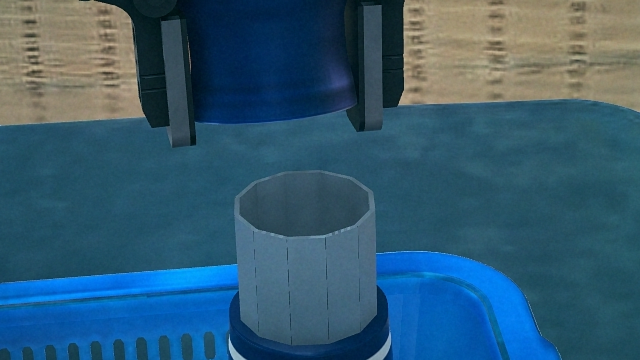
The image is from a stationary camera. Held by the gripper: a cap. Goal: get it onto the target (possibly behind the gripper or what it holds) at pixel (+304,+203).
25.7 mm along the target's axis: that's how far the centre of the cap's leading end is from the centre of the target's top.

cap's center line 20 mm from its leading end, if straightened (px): (270, 44)
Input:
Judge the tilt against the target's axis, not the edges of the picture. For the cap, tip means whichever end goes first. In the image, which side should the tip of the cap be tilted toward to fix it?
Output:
Left
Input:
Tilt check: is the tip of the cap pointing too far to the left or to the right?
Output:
right
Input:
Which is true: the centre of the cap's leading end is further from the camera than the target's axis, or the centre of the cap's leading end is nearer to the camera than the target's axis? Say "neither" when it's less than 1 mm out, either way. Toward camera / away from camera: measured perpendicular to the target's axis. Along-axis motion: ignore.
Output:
further
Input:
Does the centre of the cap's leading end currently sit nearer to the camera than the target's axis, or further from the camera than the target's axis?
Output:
further
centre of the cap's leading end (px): (273, 109)
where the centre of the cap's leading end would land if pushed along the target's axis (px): (277, 190)
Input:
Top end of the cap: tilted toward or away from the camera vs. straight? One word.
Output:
away
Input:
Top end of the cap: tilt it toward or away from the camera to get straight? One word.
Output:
toward
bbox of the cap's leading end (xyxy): [190, 95, 357, 124]
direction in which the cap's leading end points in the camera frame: [0.09, 0.98, 0.18]
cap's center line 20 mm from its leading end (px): (267, 38)
